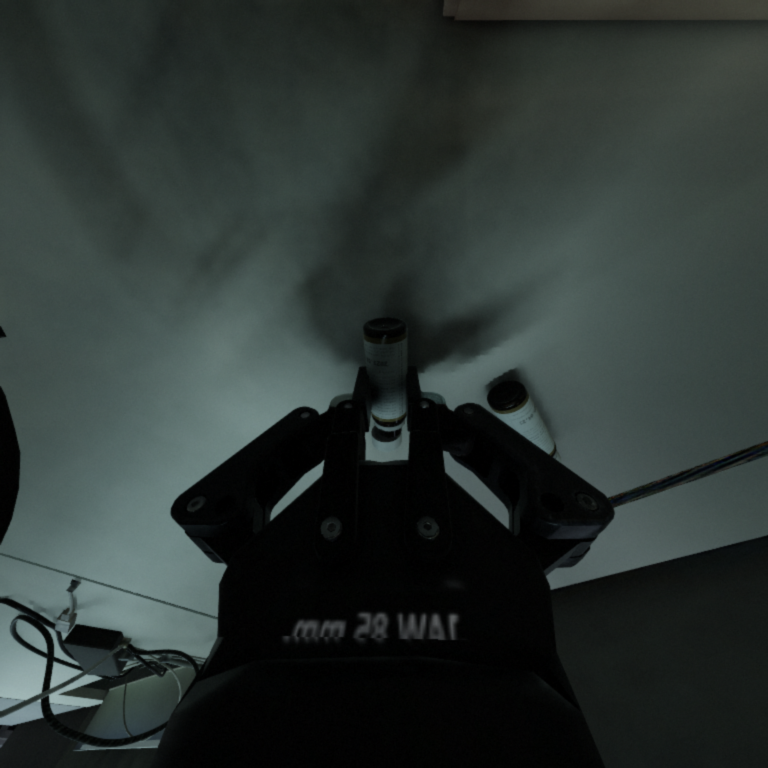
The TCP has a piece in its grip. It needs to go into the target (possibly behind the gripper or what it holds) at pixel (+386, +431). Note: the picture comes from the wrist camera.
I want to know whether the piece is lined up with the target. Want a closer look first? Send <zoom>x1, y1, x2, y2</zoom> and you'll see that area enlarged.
<zoom>340, 340, 450, 450</zoom>
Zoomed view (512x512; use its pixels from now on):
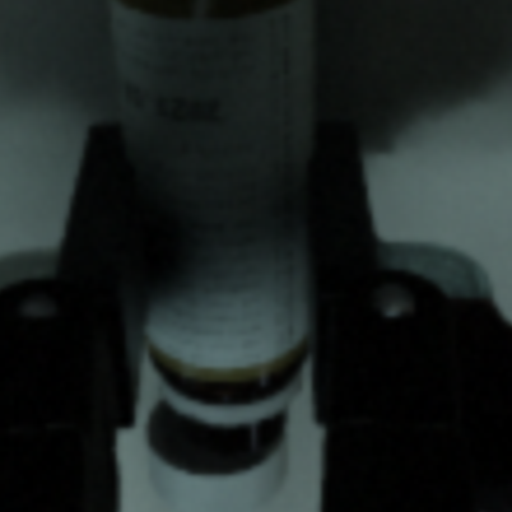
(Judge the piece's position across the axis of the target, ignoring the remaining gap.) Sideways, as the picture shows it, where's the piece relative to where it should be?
Too far right
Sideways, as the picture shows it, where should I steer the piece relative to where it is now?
Further left
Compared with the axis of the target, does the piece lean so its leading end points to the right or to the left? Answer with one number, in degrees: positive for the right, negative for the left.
0.2
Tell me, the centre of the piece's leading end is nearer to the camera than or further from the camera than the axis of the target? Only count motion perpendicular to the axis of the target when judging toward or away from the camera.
nearer
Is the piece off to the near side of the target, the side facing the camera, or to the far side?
near
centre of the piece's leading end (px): (232, 416)
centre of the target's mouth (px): (215, 425)
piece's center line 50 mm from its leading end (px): (218, 125)
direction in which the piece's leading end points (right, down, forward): [0.05, 0.83, 0.55]
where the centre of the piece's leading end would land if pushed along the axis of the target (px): (233, 433)
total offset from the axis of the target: 3.3 mm
